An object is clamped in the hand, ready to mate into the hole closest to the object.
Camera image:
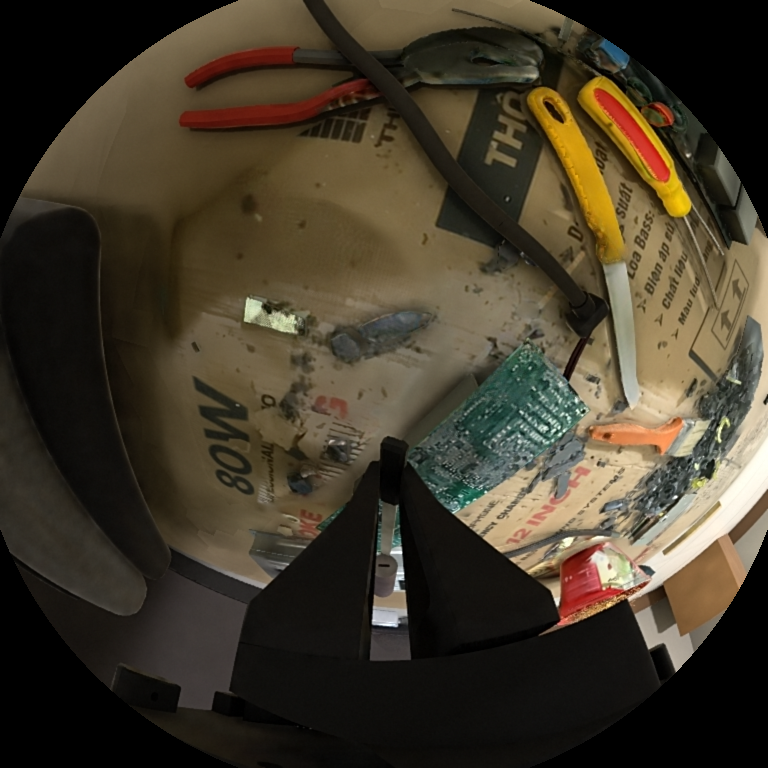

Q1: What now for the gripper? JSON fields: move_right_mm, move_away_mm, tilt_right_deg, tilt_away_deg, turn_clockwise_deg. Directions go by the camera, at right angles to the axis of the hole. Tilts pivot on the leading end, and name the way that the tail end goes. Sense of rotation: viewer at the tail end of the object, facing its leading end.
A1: {"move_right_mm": -0.4, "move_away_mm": -7.3, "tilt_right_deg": 0, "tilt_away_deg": 5, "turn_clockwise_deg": -20}
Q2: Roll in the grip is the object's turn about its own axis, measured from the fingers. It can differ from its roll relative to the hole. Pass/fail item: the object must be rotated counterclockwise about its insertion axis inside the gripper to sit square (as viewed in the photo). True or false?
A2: True
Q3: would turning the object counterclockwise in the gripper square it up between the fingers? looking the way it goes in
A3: yes
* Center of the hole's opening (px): (384, 565)
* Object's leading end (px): (385, 554)
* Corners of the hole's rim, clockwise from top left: (378, 563), (389, 564), (389, 567), (378, 566)
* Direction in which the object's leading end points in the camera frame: [-0.02, 0.80, 0.60]
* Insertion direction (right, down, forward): [-0.02, 0.85, 0.52]
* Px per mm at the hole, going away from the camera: 1.4
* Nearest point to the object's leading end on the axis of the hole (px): (384, 564)
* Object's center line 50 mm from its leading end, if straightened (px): (388, 514)
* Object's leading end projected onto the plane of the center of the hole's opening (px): (385, 555)
